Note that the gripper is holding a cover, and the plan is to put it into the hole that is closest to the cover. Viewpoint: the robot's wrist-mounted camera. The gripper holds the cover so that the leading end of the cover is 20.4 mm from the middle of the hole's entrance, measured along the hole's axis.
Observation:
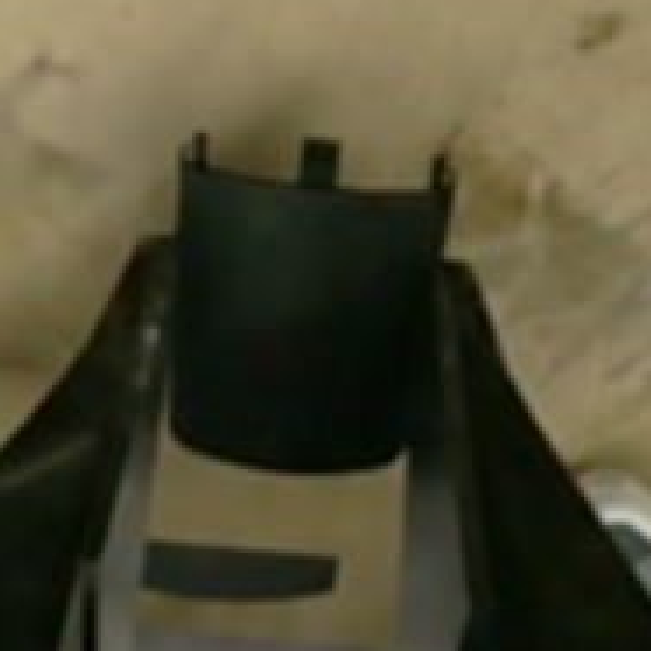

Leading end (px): x=283, y=461
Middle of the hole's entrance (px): x=211, y=572
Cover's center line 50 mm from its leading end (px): x=313, y=211
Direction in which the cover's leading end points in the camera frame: [-0.08, 0.89, 0.45]
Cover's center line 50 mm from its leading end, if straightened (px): x=307, y=207
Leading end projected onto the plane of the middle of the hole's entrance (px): x=276, y=542

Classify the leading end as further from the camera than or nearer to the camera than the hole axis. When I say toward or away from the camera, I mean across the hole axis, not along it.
Further

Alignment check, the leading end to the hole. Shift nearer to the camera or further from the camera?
Nearer
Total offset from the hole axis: 13.2 mm
